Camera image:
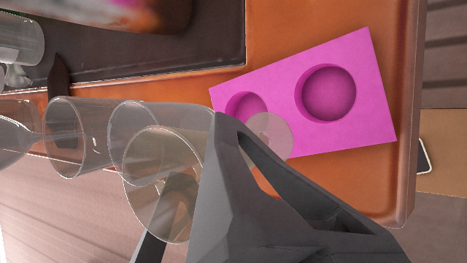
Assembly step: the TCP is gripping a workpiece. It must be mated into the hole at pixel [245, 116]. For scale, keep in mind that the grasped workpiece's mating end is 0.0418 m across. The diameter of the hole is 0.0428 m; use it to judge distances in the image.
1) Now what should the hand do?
Shift the workpiece 22.3 mm up in the image and 23.3 mm away from the camera. Then guide it straight in.

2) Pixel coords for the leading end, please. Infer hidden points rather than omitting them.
(266, 139)

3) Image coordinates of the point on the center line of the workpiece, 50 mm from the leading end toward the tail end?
(231, 152)

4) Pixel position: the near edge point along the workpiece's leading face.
(293, 134)

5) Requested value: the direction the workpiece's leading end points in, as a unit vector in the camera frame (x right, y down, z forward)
[0.52, -0.12, 0.85]

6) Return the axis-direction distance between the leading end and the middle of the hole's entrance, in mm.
18.9 mm

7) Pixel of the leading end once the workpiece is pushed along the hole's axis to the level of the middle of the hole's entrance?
(276, 136)
